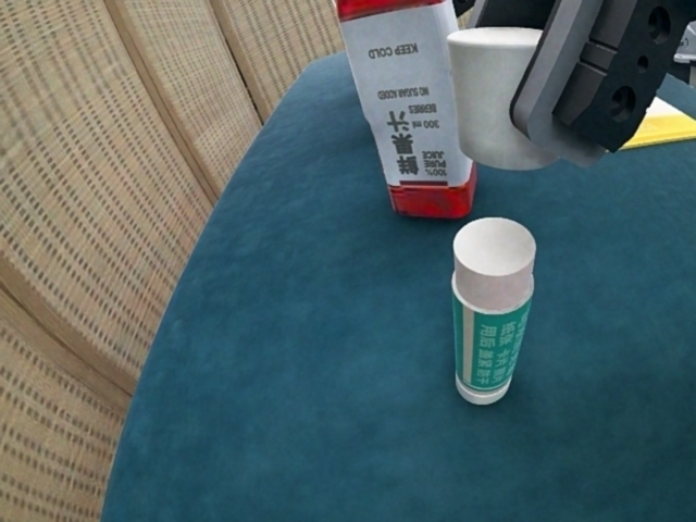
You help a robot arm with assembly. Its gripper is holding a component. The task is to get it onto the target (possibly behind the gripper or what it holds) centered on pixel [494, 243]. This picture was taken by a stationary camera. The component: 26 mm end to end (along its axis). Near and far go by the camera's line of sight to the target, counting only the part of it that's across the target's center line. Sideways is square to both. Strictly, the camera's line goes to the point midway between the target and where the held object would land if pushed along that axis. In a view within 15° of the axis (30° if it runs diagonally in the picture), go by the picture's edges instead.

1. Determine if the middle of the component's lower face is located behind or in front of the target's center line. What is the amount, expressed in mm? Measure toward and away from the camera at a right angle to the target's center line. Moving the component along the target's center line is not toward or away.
9.4 mm behind

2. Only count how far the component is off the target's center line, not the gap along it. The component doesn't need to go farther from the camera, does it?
No, it doesn't.

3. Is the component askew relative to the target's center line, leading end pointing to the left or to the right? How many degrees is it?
2.3° left

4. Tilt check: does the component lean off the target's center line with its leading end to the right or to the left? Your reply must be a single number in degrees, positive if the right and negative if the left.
-2.3

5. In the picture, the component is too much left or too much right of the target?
Too much right

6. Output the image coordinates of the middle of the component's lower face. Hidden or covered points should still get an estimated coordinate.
(510, 143)

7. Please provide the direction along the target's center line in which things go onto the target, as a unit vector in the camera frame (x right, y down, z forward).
[0.28, 0.69, 0.67]

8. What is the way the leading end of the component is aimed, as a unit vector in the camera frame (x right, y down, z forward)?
[0.24, 0.70, 0.68]

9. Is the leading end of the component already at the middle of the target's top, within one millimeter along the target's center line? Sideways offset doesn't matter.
no

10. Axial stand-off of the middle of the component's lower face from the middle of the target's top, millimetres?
23.5 mm

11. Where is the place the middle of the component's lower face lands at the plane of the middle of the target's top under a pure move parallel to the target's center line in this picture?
(509, 220)

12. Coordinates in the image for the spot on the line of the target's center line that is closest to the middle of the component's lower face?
(493, 163)
